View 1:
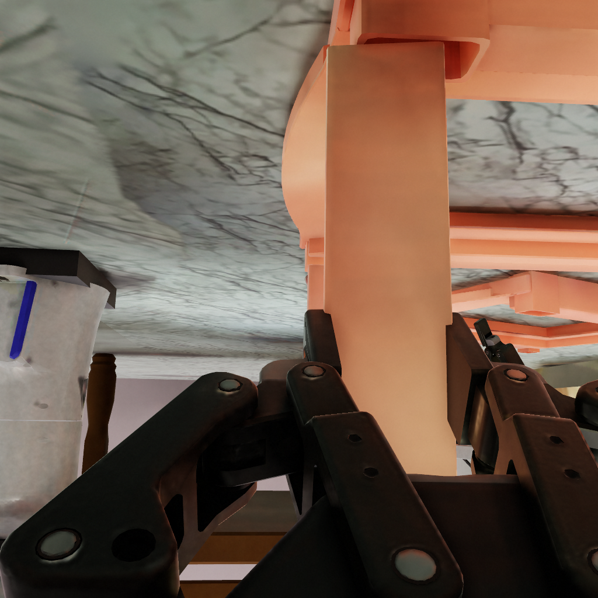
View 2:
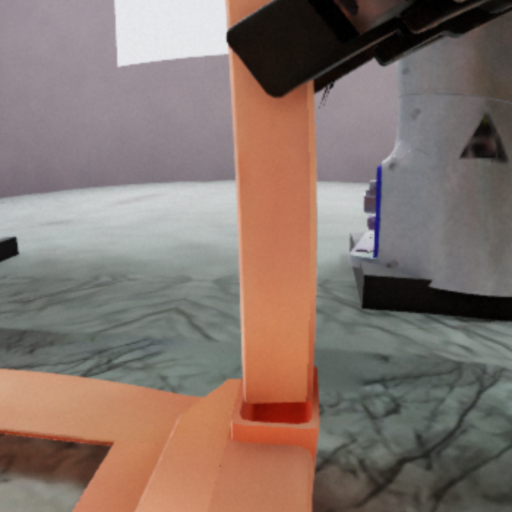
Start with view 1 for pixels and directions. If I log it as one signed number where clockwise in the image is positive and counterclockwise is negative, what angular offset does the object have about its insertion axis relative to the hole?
-8.0°
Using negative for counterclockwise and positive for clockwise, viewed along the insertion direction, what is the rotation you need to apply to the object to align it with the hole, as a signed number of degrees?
+8.0°
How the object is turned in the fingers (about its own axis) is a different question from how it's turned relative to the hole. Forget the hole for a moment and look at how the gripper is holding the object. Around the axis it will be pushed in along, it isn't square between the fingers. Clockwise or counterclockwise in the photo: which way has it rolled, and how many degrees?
counterclockwise, 7.9 degrees
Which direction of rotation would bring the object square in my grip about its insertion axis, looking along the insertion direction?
Clockwise
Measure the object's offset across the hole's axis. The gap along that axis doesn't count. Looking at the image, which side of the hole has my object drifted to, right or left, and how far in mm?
Left, 10.5 mm
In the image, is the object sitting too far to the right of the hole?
No
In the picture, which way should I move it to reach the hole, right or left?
right
